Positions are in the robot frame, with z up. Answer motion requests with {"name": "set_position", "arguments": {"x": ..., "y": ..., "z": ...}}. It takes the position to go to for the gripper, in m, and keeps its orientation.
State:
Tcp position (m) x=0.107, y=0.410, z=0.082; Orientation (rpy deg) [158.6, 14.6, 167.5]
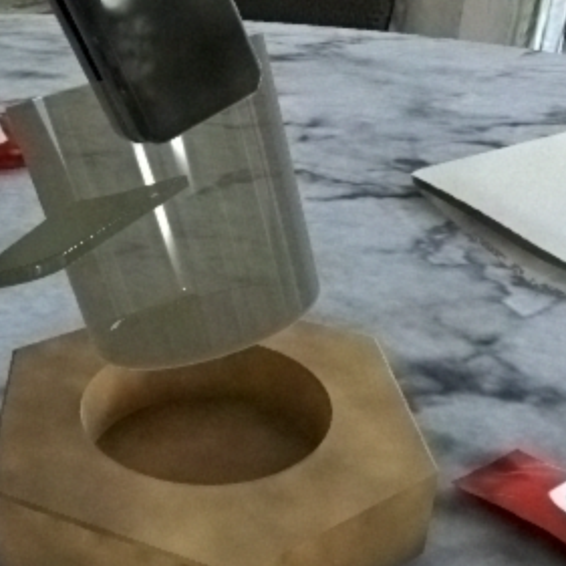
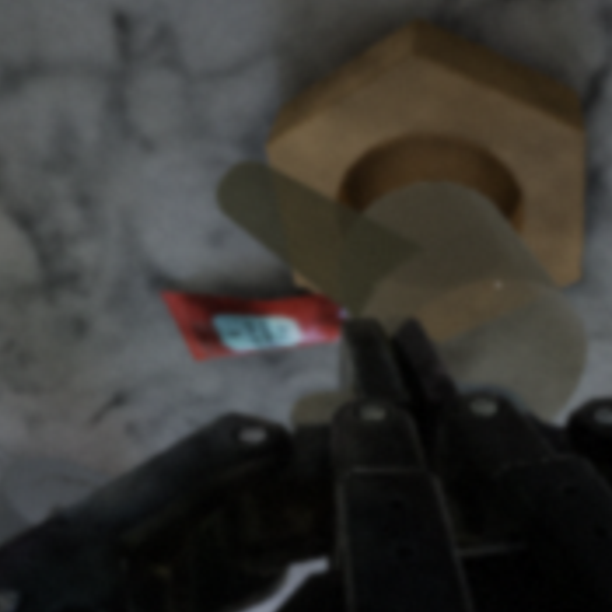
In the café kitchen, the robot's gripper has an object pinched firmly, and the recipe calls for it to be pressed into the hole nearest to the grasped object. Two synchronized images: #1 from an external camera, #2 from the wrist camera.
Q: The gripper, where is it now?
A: x=0.107, y=0.410, z=0.082

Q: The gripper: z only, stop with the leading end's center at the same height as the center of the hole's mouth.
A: {"name": "set_position", "arguments": {"x": 0.107, "y": 0.410, "z": 0.064}}
